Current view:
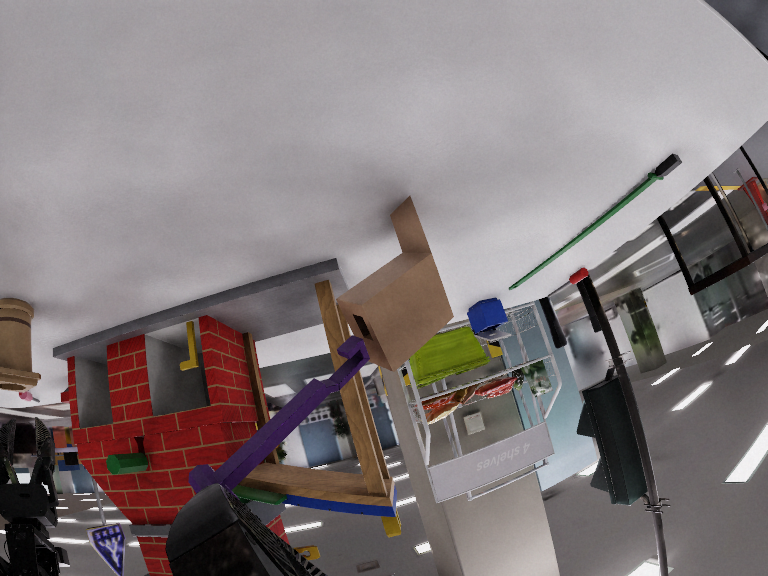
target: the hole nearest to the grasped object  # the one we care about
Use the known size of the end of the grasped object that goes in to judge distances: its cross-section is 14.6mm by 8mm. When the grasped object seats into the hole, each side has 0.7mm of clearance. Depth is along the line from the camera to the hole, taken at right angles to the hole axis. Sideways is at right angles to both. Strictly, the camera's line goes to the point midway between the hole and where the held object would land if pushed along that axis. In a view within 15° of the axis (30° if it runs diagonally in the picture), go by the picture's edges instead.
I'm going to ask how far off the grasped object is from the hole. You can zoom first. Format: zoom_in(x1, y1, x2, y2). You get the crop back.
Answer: zoom_in(270, 270, 420, 420)
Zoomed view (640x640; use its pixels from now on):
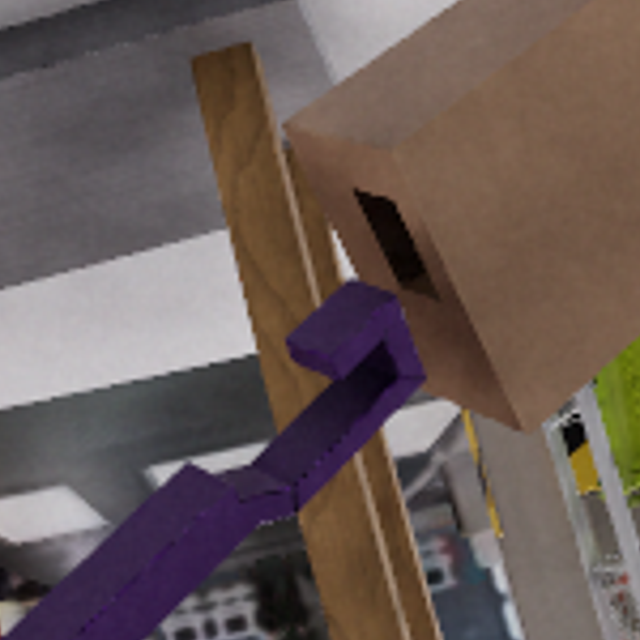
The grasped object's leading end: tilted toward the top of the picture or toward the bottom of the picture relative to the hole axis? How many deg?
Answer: up, 5.3 degrees
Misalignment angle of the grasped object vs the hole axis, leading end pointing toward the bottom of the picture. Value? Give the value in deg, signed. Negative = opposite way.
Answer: -5.3
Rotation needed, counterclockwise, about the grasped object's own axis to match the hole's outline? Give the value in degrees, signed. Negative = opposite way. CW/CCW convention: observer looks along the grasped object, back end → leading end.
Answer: 11.5
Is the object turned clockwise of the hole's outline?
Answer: Yes.
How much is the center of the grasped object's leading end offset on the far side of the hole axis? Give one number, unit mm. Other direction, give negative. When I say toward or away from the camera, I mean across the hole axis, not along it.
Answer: -2.8
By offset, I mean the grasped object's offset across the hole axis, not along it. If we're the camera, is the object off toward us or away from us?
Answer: toward us
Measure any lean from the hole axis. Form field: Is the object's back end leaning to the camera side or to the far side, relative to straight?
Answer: The back end leans 6.4° to the camera side.
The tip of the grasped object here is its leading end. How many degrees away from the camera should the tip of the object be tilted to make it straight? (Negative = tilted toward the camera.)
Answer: -6.4°
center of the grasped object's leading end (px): (389, 328)
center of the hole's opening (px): (397, 245)
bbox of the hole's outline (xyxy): [351, 188, 442, 302]
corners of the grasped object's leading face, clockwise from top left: (349, 275), (397, 292), (429, 379), (382, 360)
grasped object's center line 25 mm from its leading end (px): (252, 463)
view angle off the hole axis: 67.3 degrees
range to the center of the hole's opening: 19.4 cm
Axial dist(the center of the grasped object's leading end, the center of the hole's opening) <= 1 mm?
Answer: no
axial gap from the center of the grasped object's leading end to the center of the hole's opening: 8.8 mm
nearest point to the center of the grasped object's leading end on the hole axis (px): (345, 285)
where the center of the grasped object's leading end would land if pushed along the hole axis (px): (441, 286)
